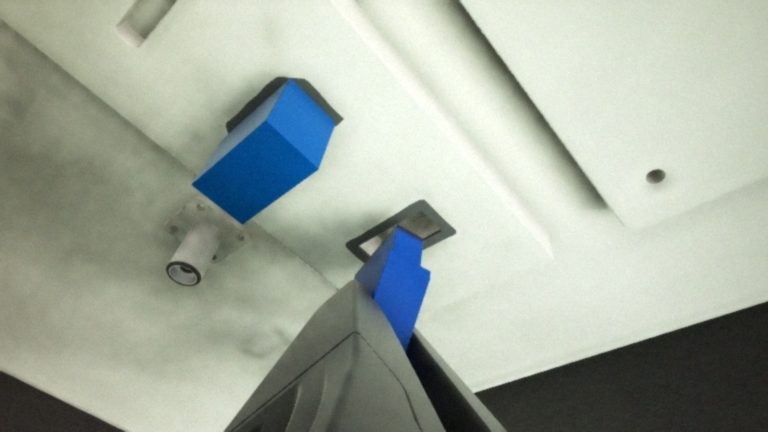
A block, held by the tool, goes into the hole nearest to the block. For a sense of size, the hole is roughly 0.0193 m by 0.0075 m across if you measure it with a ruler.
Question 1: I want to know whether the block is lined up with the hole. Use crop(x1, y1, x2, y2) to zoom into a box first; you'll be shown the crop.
crop(310, 200, 480, 370)
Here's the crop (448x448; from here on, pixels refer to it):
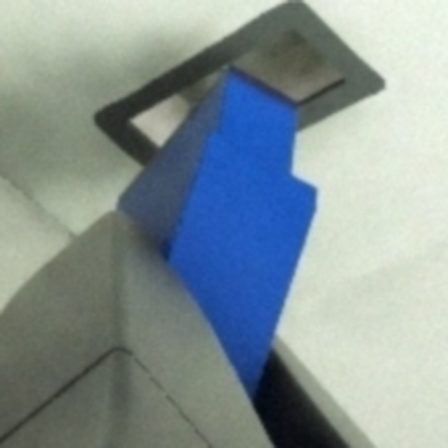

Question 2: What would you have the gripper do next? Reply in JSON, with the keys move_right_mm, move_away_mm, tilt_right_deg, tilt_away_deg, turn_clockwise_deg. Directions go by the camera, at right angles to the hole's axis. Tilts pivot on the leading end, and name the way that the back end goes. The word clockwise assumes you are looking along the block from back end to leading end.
{"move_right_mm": 1.7, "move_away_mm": 0.7, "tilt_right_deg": 1, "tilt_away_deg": 4, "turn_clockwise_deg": 18}

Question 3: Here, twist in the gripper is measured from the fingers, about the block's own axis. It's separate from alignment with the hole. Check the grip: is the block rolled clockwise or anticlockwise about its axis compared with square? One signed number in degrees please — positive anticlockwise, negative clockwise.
13.4

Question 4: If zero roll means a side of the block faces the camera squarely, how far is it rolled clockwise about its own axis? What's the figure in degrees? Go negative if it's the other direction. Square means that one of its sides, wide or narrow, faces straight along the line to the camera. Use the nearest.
23.7
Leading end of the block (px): [205, 152]
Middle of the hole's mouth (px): [232, 103]
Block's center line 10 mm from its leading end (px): [189, 239]
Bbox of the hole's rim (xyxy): [123, 26, 348, 171]
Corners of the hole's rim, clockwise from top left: [123, 122], [293, 26], [348, 82], [178, 171]
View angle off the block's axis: 42.3°
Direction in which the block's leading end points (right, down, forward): [0.13, -0.60, 0.79]
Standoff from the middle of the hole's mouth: 7.0 mm
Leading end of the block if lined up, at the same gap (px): [224, 161]
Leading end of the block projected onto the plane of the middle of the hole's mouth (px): [214, 94]
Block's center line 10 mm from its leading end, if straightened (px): [190, 245]
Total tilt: 3.9°
